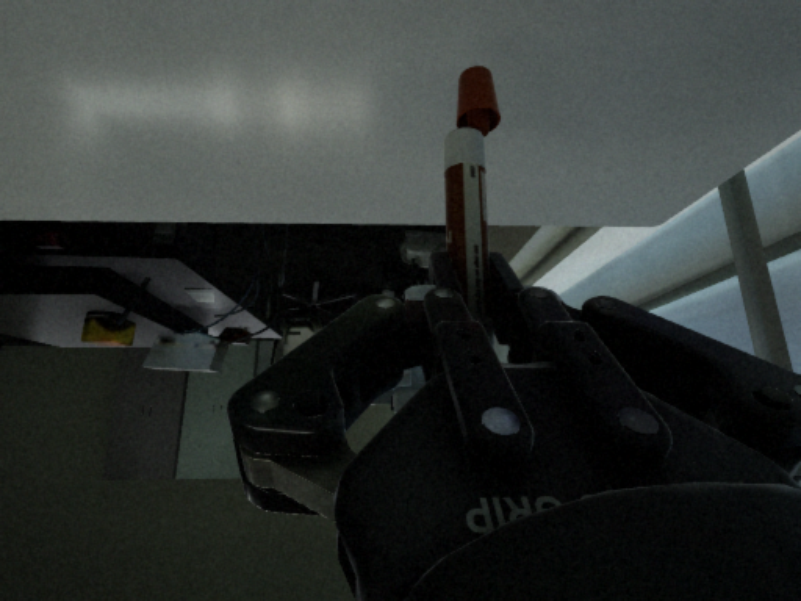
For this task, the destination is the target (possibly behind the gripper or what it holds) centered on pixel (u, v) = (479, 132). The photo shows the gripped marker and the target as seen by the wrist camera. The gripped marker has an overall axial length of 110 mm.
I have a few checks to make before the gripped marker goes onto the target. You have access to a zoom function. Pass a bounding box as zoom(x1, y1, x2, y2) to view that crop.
zoom(380, 60, 540, 220)
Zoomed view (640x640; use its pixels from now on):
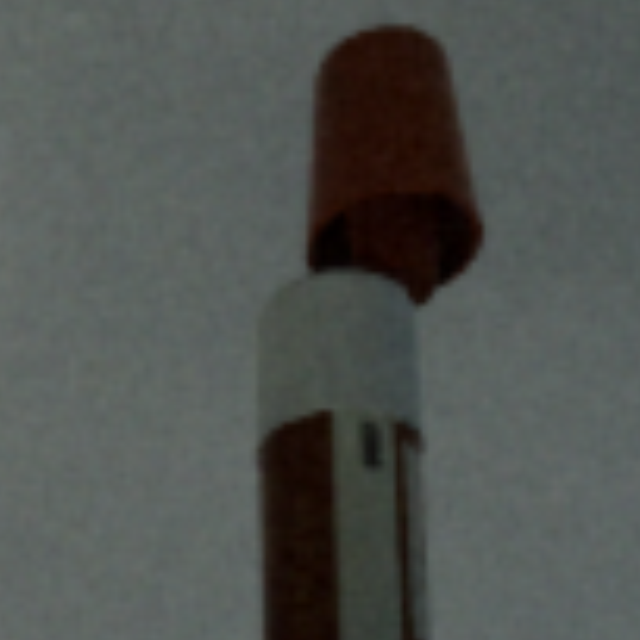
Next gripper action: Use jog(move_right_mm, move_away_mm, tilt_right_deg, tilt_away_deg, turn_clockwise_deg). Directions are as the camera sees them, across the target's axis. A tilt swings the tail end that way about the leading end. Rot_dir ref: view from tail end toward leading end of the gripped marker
jog(6.8, -0.1, 1, 0, 0)
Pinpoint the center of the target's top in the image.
(396, 291)
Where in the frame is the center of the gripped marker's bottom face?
(334, 319)
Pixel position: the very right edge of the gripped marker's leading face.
(418, 309)
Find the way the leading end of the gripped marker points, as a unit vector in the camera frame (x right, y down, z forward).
[0.01, -0.96, 0.26]
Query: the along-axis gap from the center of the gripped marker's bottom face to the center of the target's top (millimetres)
2 mm
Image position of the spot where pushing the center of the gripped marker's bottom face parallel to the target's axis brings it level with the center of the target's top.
(333, 300)
